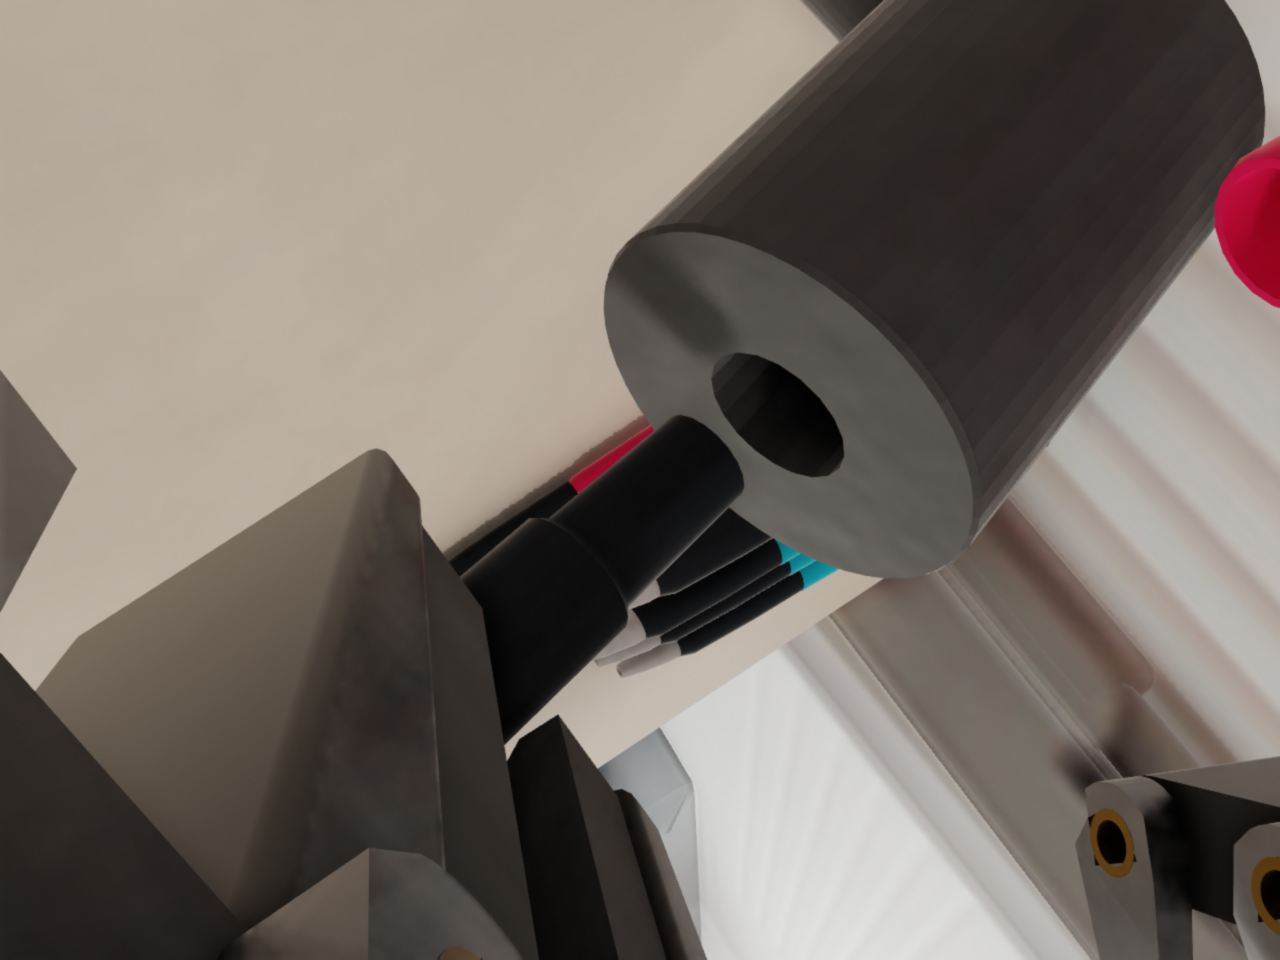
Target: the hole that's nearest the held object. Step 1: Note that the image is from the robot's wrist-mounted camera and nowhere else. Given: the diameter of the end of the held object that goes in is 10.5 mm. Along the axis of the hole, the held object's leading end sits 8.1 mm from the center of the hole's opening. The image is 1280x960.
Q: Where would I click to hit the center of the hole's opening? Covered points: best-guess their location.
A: [776, 416]
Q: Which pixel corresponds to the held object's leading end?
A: [703, 457]
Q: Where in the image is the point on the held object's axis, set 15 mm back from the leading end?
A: [564, 583]
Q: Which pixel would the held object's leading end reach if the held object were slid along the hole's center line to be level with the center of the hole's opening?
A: [766, 389]
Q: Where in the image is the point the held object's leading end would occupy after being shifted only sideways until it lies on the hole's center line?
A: [714, 484]
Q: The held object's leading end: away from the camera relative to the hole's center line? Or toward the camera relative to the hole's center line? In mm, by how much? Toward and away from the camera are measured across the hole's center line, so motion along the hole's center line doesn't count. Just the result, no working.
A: 2.1 mm toward
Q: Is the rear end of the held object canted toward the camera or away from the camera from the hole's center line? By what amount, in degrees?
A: 0°
